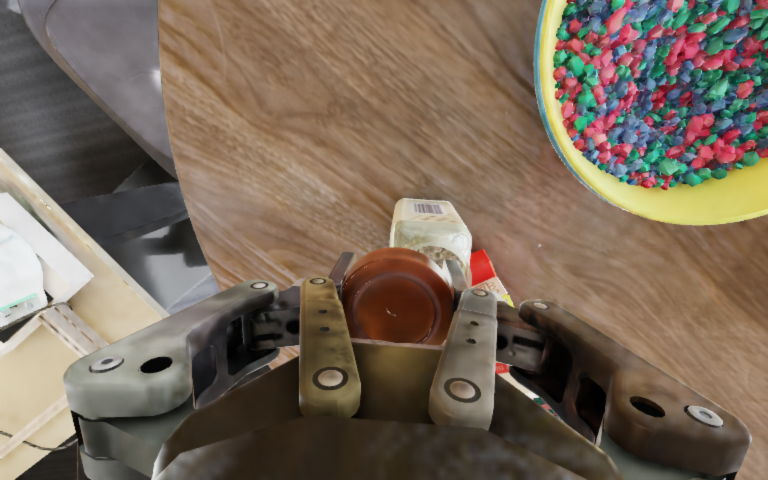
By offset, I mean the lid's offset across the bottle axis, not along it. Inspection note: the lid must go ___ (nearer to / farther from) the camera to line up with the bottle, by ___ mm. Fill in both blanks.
Farther from, 3 mm
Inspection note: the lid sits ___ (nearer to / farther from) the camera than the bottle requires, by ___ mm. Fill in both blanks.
Nearer to, 3 mm
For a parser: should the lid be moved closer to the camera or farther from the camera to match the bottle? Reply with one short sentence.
It should be moved farther from the camera.
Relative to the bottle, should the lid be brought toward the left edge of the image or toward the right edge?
It should be brought toward the right edge.
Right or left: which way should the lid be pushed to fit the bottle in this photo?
It should be pushed to the right.
